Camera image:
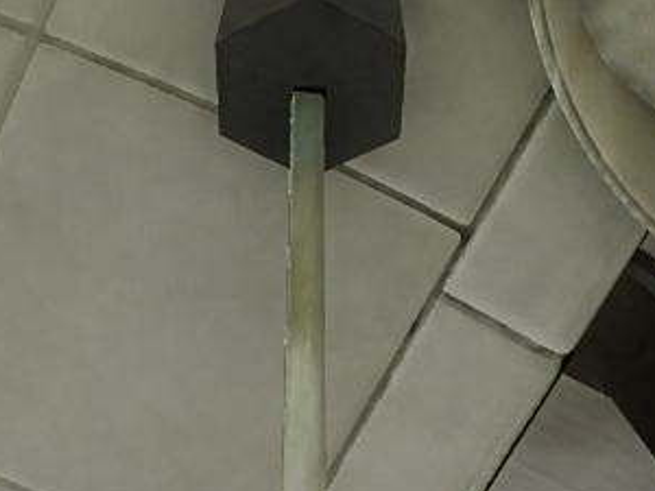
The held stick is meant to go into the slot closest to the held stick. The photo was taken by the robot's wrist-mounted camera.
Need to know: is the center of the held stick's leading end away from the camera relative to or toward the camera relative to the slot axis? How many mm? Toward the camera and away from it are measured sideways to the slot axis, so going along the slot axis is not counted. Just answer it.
toward, 2.3 mm
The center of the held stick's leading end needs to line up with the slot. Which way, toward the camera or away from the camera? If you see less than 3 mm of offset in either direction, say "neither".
neither
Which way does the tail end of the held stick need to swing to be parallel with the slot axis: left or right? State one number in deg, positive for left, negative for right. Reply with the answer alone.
+1
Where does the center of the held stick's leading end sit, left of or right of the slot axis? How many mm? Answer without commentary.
left, 0.4 mm
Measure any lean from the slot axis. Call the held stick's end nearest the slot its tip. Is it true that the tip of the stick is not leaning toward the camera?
No
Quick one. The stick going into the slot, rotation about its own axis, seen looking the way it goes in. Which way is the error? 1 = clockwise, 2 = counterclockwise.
1
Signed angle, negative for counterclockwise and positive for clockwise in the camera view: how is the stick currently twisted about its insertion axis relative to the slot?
8°
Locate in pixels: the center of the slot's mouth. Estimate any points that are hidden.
(310,91)
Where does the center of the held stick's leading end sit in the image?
(307,96)
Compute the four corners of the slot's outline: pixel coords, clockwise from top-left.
(293,86), (327,86), (326,96), (293,96)
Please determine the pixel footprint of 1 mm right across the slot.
6.0
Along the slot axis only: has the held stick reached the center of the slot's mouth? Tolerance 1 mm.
no
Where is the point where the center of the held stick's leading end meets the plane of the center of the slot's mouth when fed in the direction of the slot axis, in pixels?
(308,79)
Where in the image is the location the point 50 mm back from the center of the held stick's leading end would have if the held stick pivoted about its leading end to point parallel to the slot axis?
(300,278)
